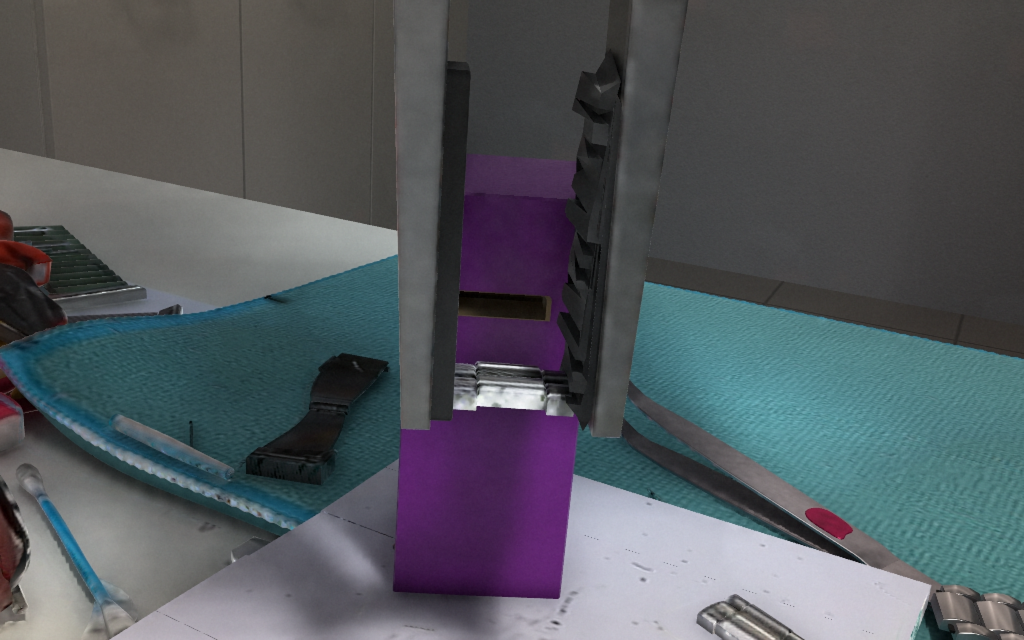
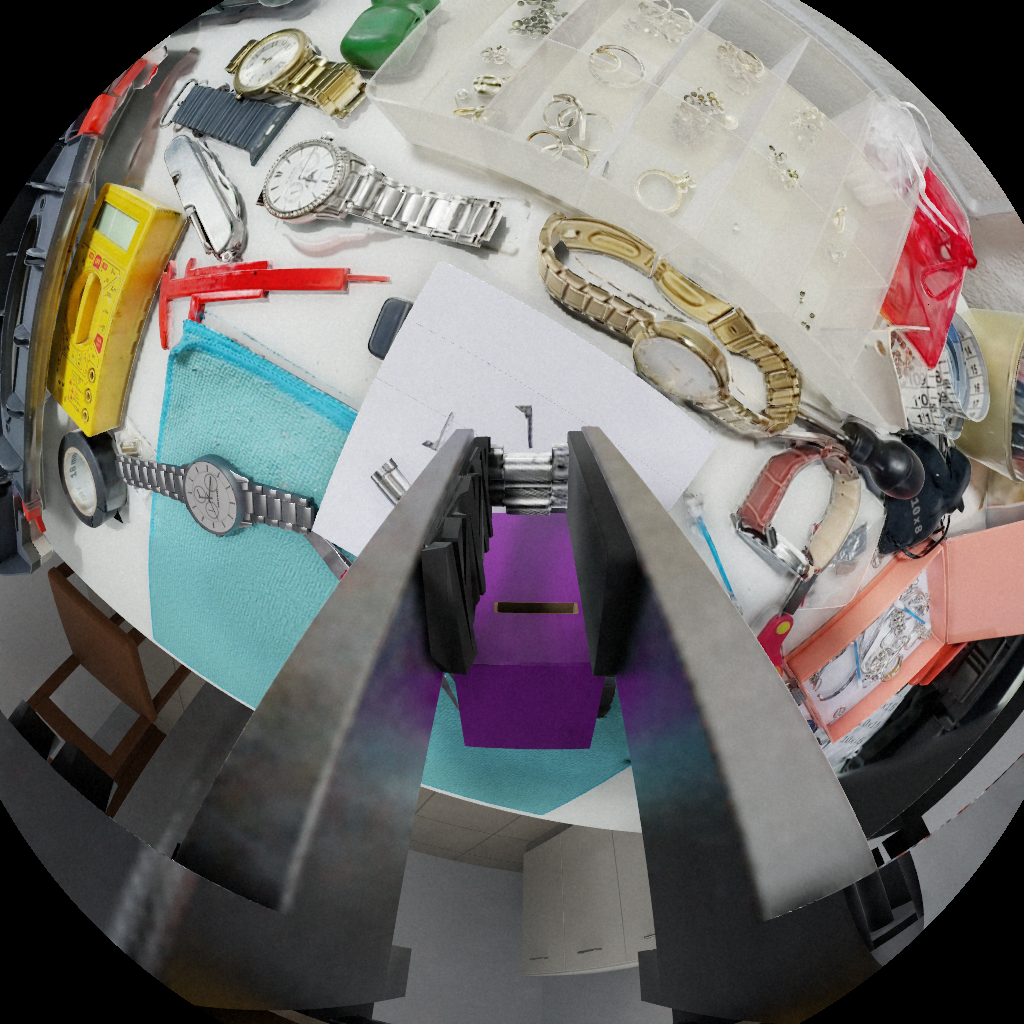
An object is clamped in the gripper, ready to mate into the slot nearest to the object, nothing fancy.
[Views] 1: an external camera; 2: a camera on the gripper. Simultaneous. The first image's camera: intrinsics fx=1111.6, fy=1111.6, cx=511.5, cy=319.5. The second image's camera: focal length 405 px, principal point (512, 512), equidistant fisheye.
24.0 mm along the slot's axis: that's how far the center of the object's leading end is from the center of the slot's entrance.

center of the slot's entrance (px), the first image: (492, 305)
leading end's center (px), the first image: (506, 369)
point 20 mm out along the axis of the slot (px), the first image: (493, 347)
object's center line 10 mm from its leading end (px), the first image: (509, 390)
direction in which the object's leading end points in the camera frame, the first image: [-0.05, -0.25, 0.97]
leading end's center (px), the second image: (528, 513)
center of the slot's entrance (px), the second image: (536, 607)
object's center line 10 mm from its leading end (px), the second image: (528, 471)
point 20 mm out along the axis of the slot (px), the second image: (537, 533)
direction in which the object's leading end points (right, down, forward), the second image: [0.03, 0.88, 0.48]
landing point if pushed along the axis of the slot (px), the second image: (527, 603)
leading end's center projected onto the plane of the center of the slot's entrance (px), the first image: (503, 316)
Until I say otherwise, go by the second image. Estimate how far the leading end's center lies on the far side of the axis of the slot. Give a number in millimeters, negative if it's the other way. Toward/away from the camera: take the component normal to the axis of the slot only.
1.9
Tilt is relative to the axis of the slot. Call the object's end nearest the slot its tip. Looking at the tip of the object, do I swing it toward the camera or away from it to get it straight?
Toward
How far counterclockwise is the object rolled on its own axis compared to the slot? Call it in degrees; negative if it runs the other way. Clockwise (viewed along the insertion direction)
-0.8
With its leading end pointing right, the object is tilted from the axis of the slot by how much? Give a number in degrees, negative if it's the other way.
0.9
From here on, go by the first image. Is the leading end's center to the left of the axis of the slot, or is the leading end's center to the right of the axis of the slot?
right
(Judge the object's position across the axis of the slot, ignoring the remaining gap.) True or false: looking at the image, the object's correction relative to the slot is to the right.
False
